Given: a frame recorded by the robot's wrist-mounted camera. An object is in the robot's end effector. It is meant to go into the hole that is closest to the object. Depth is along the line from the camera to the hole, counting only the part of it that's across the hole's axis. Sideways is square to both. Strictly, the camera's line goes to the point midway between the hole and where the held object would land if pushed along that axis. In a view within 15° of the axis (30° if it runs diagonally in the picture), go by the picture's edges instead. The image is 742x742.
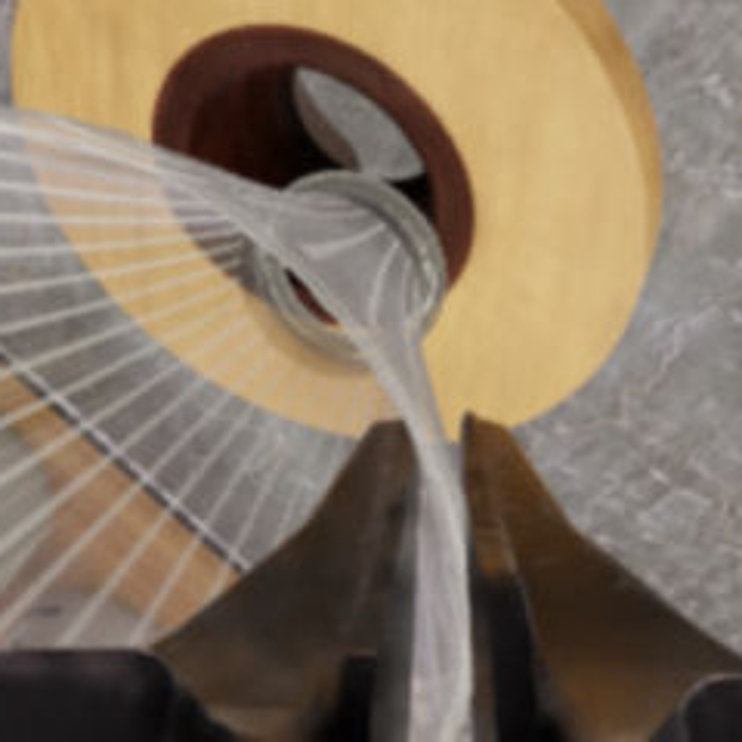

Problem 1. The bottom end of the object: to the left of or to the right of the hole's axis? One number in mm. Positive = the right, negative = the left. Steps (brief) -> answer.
Leading end at (353,265), hole at (306,187)
Gap along the axis ≈ 12.9 mm
Pushed straight in, it lands at (382,222)
Its miss has a component of 81.6 px to the right
Scale that way ≈ 5.76 px/mm
Offset = 81.6 / 5.76 = 14.2 mm
Final answer: +14.2

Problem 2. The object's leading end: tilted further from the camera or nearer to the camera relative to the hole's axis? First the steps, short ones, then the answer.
If it were straight, the object would be seen about 44° from end-on
It's seen about 33° from end-on
Its rear end leans 44 - 33 = 11° nearer to the camera, so its leading end points further from the camera
Final answer: further

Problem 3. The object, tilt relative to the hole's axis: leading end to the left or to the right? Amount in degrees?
right, 7 degrees
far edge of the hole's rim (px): (253,263)
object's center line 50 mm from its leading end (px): (199,406)
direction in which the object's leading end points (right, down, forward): [0.35, -0.36, 0.86]
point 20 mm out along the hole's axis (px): (254,251)
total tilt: 13 degrees
